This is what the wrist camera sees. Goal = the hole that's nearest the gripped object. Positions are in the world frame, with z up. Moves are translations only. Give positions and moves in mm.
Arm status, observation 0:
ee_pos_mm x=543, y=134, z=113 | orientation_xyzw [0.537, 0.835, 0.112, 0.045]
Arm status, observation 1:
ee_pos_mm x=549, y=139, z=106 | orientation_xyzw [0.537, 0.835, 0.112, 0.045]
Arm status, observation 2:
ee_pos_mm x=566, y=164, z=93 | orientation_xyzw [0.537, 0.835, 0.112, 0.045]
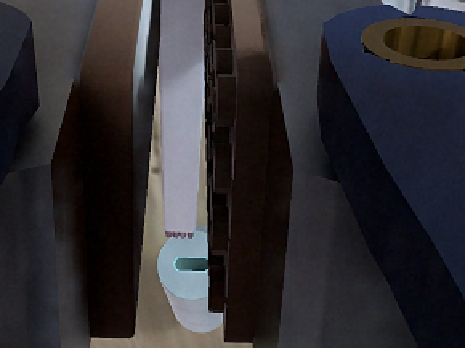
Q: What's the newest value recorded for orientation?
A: [0.537, 0.835, 0.112, 0.045]
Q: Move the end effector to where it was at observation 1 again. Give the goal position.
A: x=549, y=139, z=106
